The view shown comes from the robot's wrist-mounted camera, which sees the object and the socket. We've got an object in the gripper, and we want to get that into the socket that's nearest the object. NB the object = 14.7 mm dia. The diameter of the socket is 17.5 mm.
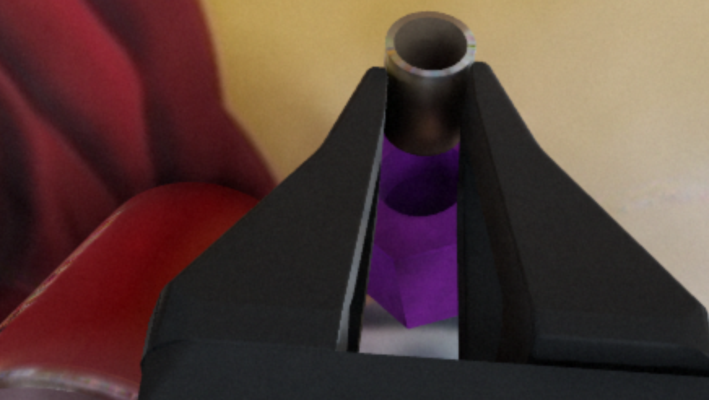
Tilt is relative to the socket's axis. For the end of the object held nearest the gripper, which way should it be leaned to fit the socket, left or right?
left
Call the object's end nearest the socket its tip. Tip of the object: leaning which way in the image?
Left
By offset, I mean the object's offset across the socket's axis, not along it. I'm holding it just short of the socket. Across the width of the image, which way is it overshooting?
To the right.
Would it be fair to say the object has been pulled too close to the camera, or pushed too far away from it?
pulled
